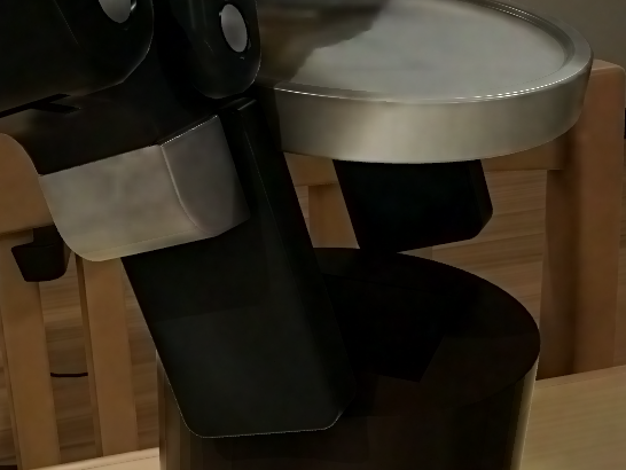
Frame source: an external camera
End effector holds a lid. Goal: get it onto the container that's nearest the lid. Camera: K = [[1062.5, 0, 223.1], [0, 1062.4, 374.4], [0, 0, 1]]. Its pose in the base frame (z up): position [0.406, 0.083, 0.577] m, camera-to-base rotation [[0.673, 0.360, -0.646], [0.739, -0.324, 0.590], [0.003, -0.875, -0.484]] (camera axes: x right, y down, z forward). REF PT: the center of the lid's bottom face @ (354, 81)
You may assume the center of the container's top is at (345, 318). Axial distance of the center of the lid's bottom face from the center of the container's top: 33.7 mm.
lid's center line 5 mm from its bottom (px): (358, 41)
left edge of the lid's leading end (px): (137, 63)
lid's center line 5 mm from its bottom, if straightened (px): (356, 40)
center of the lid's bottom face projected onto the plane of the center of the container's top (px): (339, 318)
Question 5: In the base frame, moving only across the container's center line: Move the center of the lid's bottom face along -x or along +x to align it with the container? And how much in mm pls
+x, 0.6 mm
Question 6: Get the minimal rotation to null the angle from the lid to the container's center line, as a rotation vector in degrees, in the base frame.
[-1, -4, 0]
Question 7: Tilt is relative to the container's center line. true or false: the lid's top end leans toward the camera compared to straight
true
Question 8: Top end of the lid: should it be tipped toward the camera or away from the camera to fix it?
away
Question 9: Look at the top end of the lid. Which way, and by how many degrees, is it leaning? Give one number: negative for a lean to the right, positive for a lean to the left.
-3°
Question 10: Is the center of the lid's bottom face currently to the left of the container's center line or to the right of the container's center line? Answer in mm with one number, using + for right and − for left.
-0.8
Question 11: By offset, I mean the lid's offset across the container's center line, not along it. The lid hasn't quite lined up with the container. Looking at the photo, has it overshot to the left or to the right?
It has overshot to the left.
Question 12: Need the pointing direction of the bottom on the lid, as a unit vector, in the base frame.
[-0.08, 0.02, -1.00]
